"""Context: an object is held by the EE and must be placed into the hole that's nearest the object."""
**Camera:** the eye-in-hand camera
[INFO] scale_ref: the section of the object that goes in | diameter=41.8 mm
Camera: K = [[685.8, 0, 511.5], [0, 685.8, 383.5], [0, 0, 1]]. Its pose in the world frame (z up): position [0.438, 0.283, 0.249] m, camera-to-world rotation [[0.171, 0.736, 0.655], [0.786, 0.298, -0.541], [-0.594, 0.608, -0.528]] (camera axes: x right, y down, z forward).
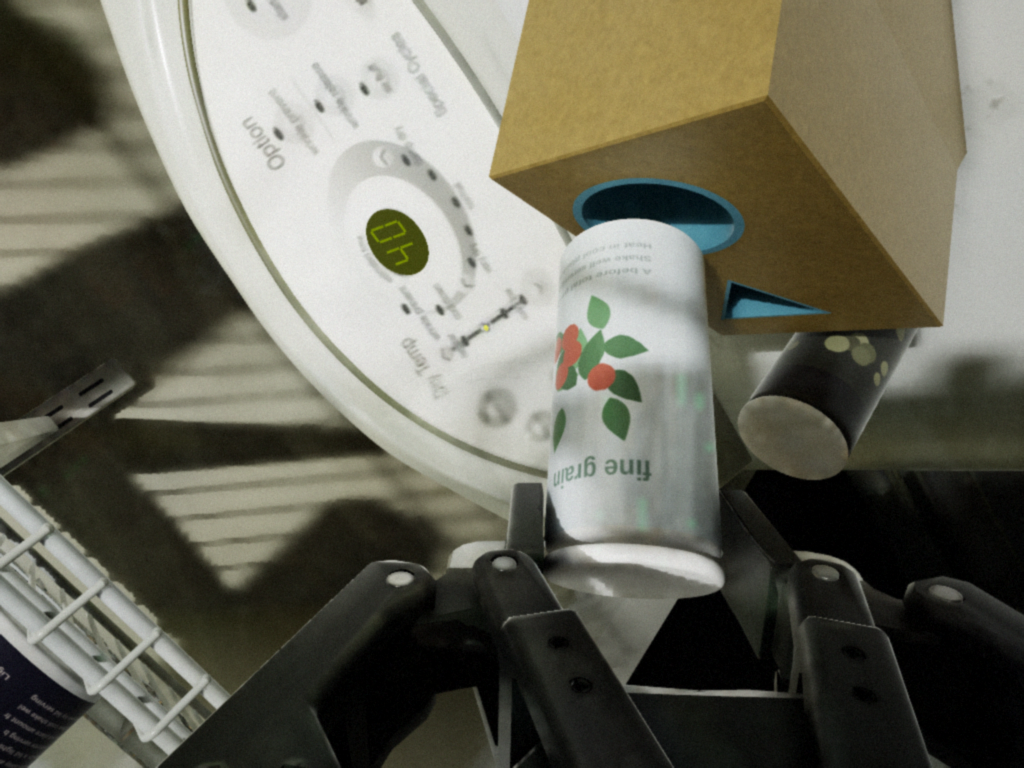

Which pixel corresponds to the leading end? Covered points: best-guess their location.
(630, 262)
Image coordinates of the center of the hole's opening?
(656, 221)
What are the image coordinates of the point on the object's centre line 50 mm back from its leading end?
(628, 419)
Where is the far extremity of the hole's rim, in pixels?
(649, 251)
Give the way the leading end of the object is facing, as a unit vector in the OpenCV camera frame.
[0.09, -0.89, 0.45]
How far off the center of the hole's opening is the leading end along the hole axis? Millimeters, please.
11.6 mm
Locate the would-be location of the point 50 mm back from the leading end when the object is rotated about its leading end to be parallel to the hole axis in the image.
(600, 429)
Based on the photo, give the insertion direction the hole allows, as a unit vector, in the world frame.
[-0.56, -0.23, -0.80]
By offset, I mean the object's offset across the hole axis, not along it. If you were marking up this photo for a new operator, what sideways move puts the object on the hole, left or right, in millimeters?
Right, 5.1 mm
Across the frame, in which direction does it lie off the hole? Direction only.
left
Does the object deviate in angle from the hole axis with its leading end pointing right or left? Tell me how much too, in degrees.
Left, 8°
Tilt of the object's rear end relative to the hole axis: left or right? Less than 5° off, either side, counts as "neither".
Right
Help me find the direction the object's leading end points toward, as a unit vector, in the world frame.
[-0.35, -0.44, -0.83]
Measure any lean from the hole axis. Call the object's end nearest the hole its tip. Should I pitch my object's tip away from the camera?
No.
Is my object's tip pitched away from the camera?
Yes.
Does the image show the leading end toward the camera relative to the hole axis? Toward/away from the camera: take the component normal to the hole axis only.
No
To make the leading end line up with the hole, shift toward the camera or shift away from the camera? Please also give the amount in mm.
Toward, 4.3 mm
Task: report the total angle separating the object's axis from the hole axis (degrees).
17°
